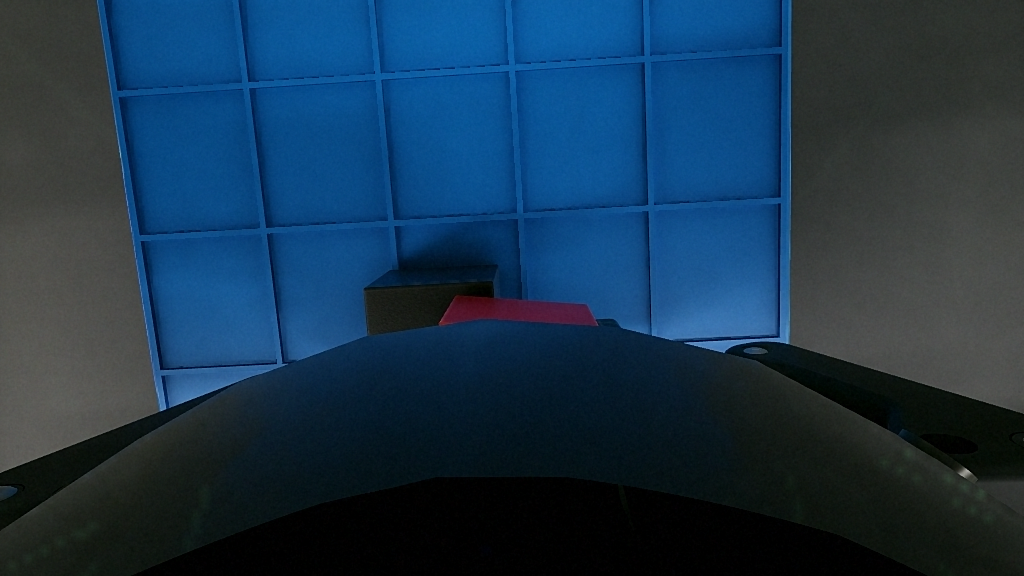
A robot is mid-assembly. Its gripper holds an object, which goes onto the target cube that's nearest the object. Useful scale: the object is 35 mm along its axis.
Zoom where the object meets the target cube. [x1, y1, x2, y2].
[330, 136, 770, 576]
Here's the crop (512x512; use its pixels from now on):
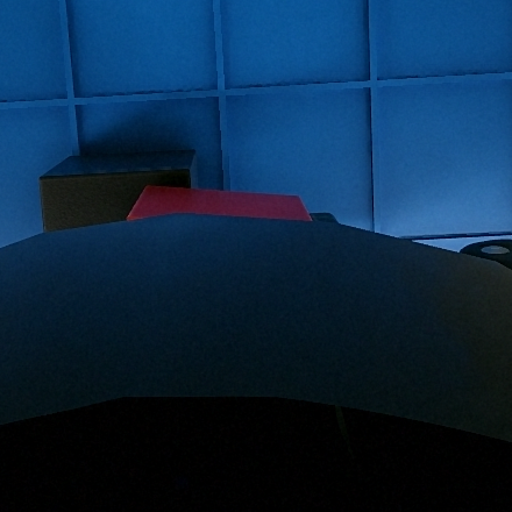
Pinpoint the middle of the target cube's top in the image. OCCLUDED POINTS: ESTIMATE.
[119, 247]
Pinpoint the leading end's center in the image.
[217, 265]
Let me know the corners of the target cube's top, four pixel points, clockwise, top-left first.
[36, 176], [190, 168], [199, 316], [50, 323]
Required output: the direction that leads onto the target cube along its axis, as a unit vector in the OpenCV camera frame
[0.02, -0.17, 0.99]
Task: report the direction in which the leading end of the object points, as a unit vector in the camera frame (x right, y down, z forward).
[0.02, -0.15, 0.99]
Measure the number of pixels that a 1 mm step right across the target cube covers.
4.3
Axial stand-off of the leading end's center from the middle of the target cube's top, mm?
2.6 mm
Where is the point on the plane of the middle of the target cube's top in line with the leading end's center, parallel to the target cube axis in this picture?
[217, 261]
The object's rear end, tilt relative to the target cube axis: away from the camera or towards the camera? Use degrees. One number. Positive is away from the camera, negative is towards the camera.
-1
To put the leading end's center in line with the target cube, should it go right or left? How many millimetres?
left, 23.0 mm
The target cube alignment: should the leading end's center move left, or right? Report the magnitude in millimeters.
left, 23.0 mm
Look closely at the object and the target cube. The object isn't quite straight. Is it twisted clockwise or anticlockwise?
clockwise
